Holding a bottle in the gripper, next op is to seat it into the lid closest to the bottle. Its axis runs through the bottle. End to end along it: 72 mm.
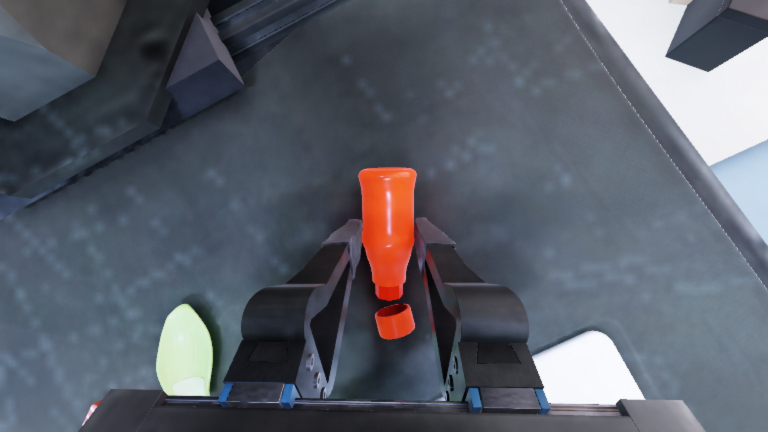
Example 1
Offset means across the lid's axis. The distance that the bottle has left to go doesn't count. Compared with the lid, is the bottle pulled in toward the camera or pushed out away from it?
Pushed out
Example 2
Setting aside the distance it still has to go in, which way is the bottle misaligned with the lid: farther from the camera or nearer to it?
Farther
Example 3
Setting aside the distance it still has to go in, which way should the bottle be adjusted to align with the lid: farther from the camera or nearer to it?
Nearer
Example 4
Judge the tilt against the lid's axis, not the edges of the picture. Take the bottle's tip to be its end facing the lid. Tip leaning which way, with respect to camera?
Away from the camera.
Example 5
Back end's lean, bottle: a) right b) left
a
